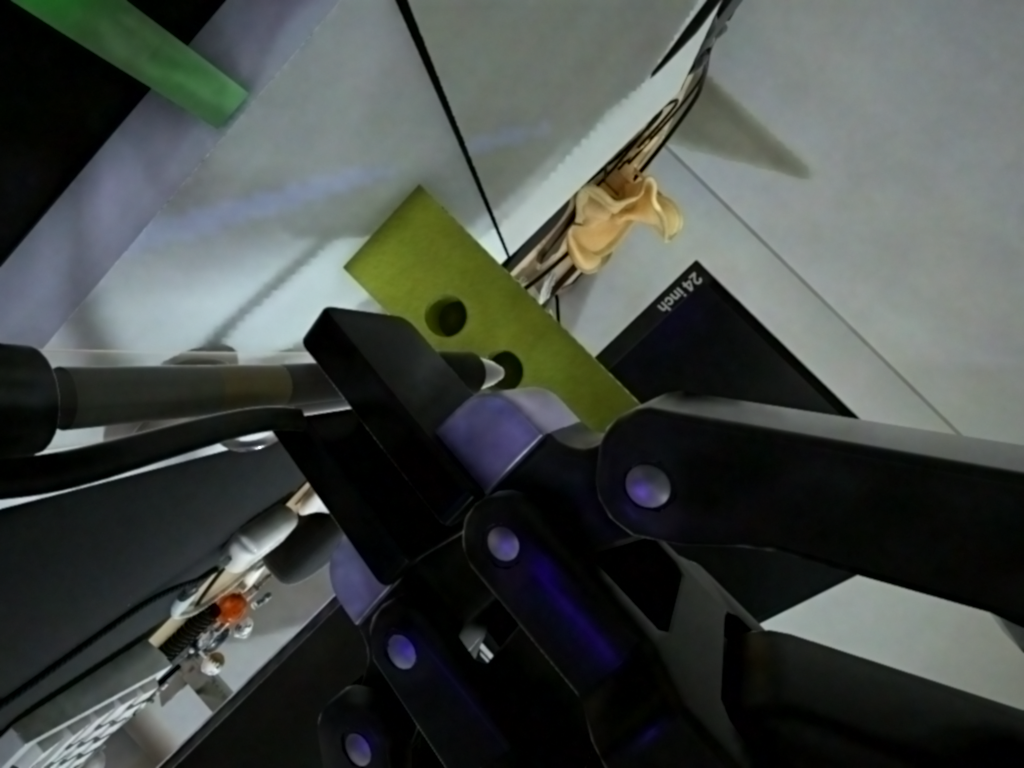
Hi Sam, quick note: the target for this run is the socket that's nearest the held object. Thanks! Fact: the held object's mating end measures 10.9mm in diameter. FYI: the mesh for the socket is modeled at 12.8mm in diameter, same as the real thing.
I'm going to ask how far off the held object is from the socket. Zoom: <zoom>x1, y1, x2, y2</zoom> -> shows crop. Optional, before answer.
<zoom>450, 320, 550, 420</zoom>
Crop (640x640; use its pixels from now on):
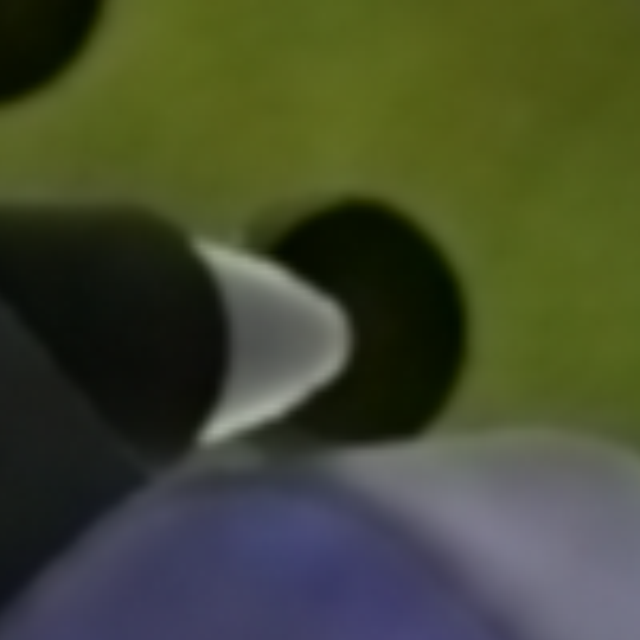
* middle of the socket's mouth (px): [328, 331]
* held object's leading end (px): [311, 338]
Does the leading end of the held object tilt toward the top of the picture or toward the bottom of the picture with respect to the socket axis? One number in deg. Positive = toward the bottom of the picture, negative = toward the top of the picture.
0
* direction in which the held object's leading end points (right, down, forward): [0.42, -0.04, 0.91]
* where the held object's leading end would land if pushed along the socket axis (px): [329, 334]
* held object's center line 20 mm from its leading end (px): [76, 350]
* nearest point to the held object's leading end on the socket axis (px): [310, 334]
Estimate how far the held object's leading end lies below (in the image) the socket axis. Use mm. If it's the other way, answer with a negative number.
0.2
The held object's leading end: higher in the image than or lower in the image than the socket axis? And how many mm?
lower, 0.2 mm
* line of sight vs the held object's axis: 26°
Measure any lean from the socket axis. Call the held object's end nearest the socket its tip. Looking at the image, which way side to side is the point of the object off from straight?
Right
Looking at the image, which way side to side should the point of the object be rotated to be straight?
Left
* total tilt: 20°
